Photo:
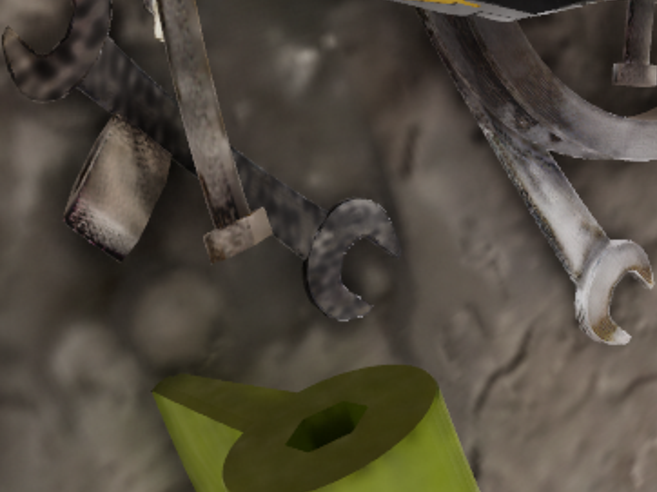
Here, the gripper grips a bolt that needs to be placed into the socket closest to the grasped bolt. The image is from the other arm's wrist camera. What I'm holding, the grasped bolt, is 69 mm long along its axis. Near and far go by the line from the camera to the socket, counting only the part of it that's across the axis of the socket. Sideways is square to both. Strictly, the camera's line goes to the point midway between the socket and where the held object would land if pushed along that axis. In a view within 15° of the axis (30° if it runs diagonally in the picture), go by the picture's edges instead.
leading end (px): (242, 248)
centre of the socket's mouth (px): (326, 425)
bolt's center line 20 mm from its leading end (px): (200, 112)
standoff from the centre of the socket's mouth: 29.1 mm
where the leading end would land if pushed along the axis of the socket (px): (306, 431)
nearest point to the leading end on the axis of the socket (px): (262, 241)
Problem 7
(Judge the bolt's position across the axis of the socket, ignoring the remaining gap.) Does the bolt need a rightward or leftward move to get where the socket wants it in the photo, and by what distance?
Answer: Rightward, 3.5 mm
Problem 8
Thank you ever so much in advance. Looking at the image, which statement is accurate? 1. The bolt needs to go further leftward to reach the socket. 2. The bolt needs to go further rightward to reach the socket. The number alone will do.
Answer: 2
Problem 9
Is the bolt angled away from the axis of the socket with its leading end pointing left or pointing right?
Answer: right
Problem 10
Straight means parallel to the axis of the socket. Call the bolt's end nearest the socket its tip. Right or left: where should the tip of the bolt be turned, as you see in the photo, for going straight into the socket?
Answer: left
